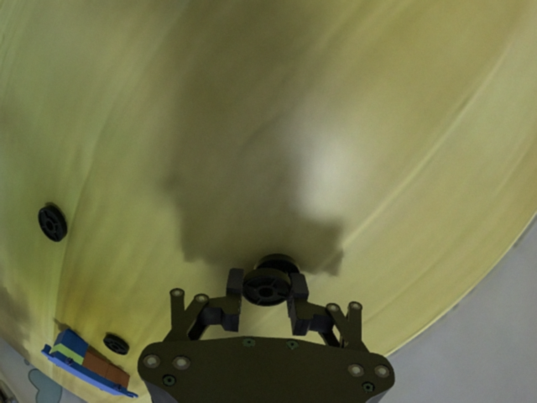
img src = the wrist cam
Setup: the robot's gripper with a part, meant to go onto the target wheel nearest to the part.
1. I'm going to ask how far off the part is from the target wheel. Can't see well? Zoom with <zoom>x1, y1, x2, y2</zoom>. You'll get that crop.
<zoom>220, 210, 340, 330</zoom>
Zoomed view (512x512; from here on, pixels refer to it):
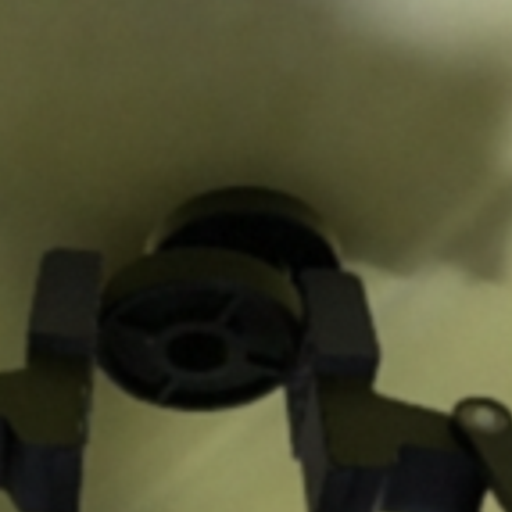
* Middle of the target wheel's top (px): (243, 291)
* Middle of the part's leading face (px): (198, 316)
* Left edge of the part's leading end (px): (94, 315)
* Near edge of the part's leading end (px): (196, 243)
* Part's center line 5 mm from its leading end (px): (198, 345)
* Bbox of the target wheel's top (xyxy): [142, 211, 343, 362]
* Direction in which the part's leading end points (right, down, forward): [0.00, -0.50, 0.86]
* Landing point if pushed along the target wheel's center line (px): (199, 290)
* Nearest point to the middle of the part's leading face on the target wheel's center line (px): (244, 317)
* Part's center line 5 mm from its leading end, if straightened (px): (198, 342)
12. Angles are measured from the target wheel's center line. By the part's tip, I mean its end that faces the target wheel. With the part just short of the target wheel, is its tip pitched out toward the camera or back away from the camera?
Out toward the camera
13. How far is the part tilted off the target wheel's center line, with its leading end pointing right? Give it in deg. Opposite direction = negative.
-0.2
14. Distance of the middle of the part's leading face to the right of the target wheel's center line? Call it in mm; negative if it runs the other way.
-5.9
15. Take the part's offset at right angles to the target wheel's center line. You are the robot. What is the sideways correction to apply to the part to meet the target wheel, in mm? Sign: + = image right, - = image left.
+5.9 mm
